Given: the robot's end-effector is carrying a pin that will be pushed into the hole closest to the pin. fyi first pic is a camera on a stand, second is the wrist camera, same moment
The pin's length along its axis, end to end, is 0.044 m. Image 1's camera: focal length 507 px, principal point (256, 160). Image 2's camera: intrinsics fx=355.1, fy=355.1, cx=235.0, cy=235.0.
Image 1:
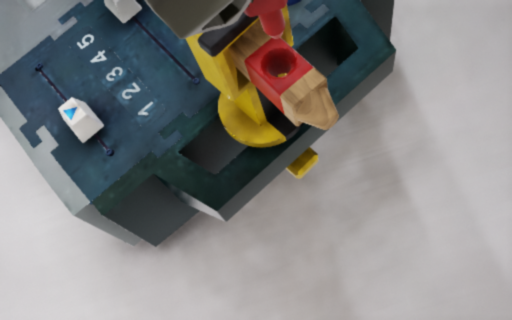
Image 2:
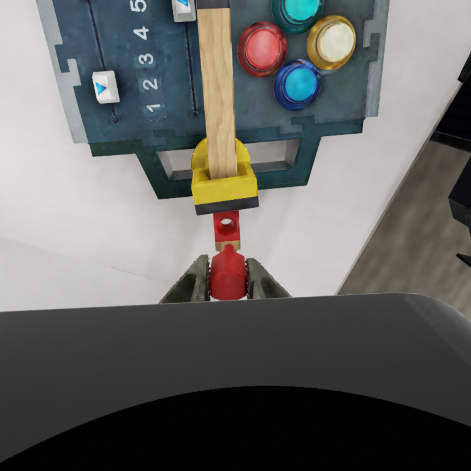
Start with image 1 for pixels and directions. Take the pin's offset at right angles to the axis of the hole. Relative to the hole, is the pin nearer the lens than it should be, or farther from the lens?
Nearer
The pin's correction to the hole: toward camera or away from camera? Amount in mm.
Away from camera, 2.7 mm.
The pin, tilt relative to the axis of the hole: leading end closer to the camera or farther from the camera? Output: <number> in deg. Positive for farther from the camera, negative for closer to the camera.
1
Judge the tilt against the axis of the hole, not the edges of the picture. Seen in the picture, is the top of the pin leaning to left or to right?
left
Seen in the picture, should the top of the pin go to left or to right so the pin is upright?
right
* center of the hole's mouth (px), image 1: (278, 63)
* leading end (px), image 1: (277, 35)
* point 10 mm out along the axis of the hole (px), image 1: (274, 47)
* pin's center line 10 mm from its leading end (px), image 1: (271, 16)
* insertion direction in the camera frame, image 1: [0.16, 0.37, 0.92]
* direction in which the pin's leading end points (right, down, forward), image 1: [0.22, 0.34, 0.92]
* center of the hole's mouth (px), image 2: (226, 226)
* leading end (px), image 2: (228, 245)
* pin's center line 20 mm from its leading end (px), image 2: (228, 262)
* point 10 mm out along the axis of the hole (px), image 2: (227, 233)
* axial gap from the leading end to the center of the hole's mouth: 19.9 mm
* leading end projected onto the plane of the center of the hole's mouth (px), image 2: (227, 231)
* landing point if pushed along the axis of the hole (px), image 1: (284, 68)
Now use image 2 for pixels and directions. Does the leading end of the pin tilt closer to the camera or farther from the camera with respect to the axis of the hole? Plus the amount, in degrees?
1° farther
